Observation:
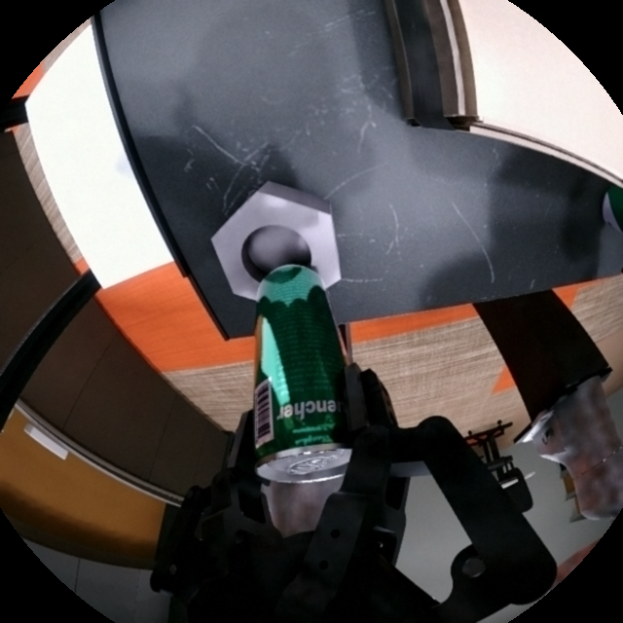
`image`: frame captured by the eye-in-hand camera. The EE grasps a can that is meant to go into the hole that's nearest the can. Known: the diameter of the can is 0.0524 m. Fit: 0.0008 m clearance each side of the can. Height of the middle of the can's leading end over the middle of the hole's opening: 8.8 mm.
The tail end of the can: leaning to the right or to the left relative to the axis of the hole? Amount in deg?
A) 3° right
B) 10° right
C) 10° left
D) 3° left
B
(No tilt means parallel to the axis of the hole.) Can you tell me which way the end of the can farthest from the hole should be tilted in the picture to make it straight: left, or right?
Left
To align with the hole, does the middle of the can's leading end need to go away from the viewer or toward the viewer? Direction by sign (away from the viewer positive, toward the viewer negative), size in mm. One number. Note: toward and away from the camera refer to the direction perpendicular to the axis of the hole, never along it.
-19.2
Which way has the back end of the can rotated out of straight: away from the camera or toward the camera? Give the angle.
Toward the camera, 3°
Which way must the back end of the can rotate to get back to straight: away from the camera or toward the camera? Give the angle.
Away from the camera, 3°
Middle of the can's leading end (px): [291, 290]
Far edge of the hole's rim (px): [269, 286]
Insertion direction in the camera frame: [0.05, -0.64, 0.76]
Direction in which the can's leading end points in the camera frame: [-0.13, -0.64, 0.76]
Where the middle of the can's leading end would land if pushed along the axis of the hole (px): [292, 284]
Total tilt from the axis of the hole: 10°
